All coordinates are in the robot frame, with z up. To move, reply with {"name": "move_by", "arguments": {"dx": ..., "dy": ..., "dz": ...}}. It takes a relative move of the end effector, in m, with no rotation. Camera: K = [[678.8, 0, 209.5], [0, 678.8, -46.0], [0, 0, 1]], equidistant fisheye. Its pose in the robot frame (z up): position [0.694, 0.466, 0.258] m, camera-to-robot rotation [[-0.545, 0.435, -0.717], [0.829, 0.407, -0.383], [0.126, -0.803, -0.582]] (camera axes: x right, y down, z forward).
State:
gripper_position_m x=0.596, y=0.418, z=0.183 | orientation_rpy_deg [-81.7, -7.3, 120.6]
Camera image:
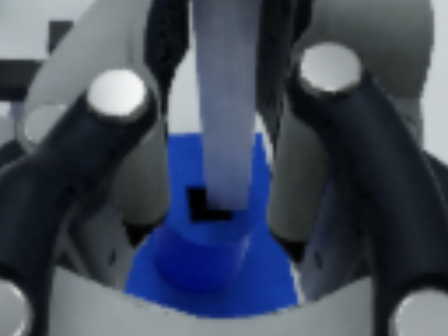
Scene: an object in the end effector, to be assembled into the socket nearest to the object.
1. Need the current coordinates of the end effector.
x=0.596, y=0.418, z=0.183
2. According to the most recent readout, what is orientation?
[-81.7, -7.3, 120.6]
